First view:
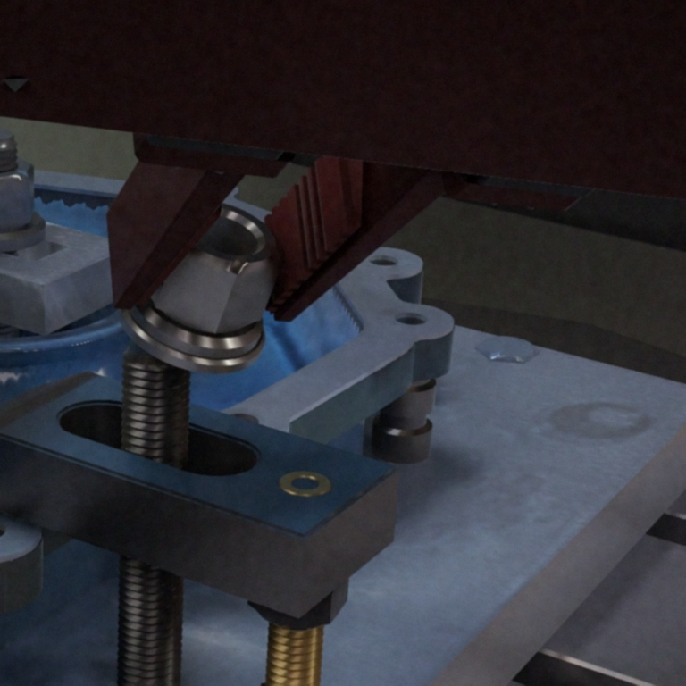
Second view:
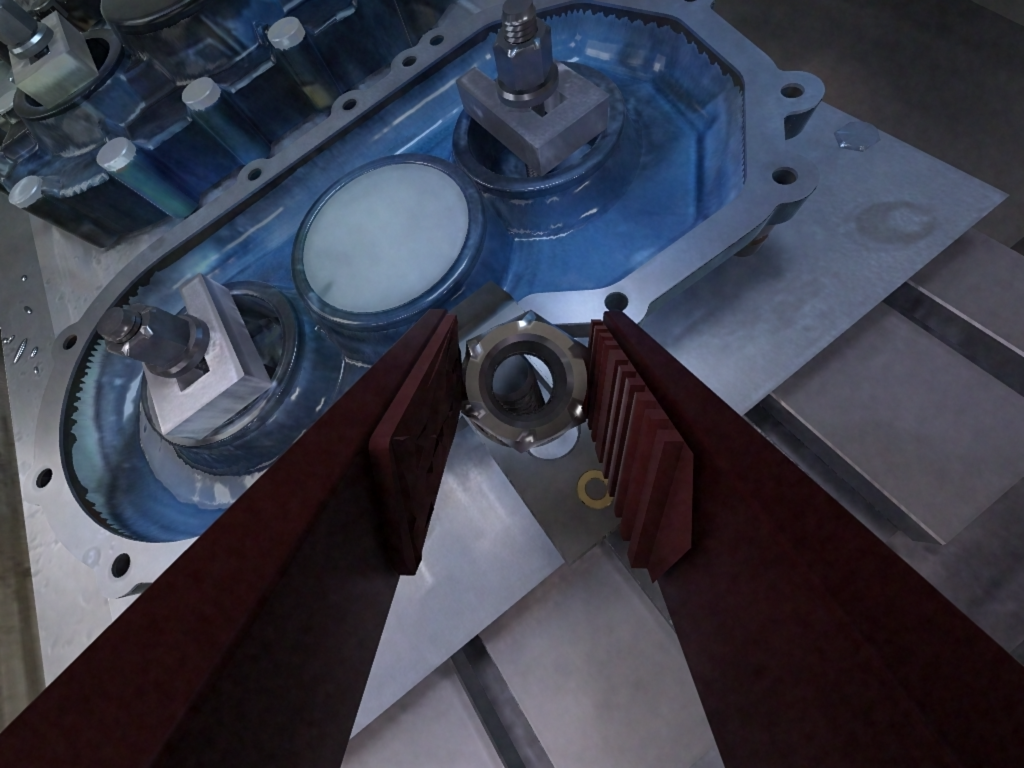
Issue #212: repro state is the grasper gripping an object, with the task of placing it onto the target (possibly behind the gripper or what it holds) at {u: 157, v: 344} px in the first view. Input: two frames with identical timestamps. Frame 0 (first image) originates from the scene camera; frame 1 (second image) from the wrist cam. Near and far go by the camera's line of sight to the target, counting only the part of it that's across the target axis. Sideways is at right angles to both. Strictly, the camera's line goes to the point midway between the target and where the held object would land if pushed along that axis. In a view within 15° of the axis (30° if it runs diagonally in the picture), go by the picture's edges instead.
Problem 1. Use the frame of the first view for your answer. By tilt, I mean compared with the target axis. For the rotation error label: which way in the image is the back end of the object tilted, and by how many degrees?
Right, 15°
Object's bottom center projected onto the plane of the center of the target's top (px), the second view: [525, 390]
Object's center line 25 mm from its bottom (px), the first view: [224, 230]
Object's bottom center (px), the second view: [522, 384]
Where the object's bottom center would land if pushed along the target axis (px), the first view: [189, 351]
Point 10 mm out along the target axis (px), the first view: [158, 301]
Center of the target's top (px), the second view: [505, 372]
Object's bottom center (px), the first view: [190, 326]
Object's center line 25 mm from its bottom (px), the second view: [526, 380]
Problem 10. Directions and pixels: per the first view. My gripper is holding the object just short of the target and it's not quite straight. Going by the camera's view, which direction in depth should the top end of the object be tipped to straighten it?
Away from the camera
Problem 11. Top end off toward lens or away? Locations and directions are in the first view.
toward
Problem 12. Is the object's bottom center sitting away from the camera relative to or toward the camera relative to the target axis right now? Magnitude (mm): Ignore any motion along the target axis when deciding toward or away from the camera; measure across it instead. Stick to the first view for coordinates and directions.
Toward, 3.2 mm
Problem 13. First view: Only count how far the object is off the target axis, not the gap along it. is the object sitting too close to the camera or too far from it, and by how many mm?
too close to the camera, 3.2 mm
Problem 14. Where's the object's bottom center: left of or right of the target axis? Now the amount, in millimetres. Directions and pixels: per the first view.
Right, 7.0 mm
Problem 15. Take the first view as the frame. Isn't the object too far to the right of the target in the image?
Yes
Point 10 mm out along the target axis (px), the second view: [497, 359]
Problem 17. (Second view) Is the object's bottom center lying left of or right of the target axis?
Right
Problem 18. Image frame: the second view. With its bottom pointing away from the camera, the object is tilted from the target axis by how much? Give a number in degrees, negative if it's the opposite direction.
19
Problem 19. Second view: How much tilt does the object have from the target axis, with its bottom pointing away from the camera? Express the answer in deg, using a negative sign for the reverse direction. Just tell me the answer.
19
